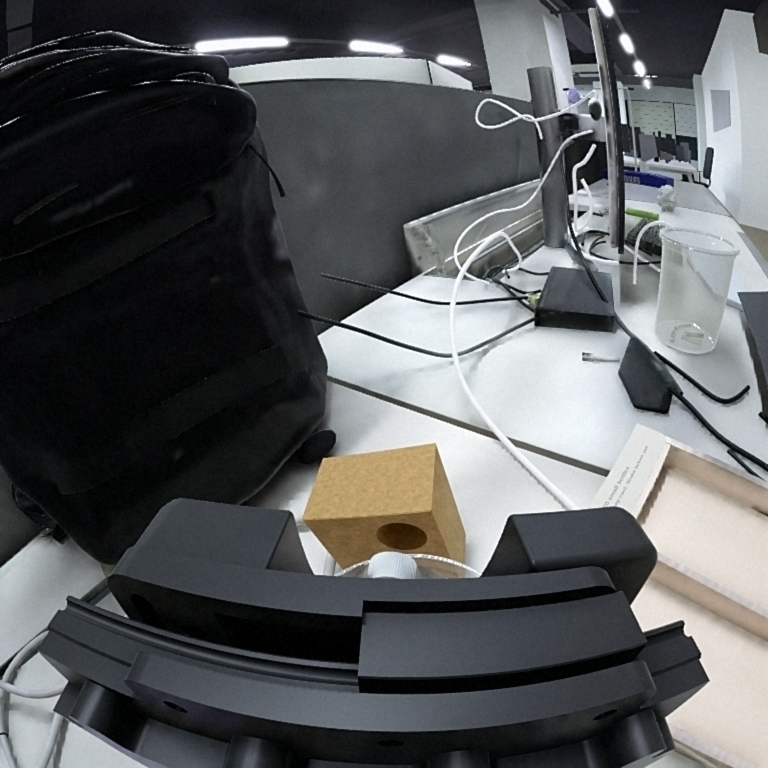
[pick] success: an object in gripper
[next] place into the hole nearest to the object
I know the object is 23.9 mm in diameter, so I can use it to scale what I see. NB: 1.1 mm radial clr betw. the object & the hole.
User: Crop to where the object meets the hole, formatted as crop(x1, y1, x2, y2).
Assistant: crop(320, 430, 480, 590)
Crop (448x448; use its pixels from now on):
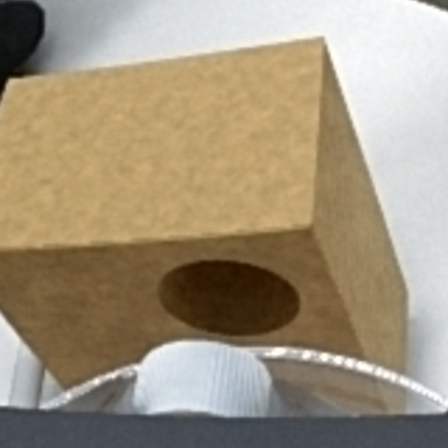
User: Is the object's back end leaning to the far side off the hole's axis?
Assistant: no
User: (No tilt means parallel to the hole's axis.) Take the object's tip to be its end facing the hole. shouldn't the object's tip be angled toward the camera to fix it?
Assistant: yes
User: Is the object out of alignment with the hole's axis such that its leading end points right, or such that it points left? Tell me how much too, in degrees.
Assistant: left, 1°
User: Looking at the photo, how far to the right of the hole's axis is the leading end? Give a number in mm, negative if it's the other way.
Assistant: -2.1
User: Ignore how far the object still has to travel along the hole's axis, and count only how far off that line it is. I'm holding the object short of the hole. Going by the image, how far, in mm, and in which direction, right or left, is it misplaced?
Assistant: 2.1 mm, left
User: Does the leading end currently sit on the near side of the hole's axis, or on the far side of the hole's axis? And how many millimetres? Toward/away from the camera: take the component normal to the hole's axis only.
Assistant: near side, 13.4 mm
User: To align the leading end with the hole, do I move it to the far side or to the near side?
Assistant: far side
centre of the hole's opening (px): (228, 300)
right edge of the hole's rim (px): (300, 308)
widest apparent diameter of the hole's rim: 144 px
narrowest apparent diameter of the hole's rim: 75 px
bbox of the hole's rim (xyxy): [157, 260, 300, 336]
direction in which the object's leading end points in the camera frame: [0.12, -0.48, 0.87]
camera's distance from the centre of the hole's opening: 19.9 cm
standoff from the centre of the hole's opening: 23.4 mm
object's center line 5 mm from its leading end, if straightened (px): (201, 402)
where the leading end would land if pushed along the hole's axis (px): (222, 258)
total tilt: 6°
